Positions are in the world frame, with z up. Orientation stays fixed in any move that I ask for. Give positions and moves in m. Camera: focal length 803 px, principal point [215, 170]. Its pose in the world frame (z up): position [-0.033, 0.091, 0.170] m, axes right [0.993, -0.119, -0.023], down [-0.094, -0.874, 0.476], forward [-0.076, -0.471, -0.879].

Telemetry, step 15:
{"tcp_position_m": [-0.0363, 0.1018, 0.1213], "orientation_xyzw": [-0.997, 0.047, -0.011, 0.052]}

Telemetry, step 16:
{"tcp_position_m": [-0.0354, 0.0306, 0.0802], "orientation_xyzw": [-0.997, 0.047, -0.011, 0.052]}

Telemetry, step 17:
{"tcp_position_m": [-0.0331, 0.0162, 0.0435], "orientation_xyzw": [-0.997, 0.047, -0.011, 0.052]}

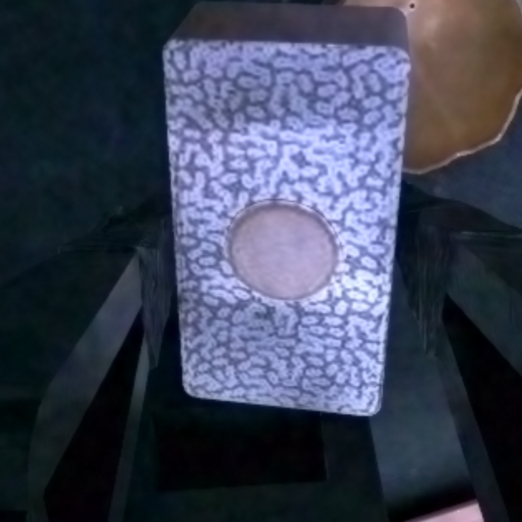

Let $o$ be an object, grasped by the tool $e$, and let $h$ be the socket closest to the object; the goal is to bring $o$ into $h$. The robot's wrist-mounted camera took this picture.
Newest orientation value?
[-0.997, 0.047, -0.011, 0.052]

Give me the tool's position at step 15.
[-0.0363, 0.1018, 0.1213]

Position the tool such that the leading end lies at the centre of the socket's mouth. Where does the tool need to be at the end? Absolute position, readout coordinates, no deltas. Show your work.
Now at [-0.0331, 0.0162, 0.0435]
Move by [-0.0121, -0.0200, -0.0010]
x: -0.0331 - 0.0121 = -0.0452
y: 0.0162 - 0.0200 = -0.0038
z: 0.0435 - 0.0010 = 0.0425
Answer: [-0.0452, -0.0038, 0.0425]
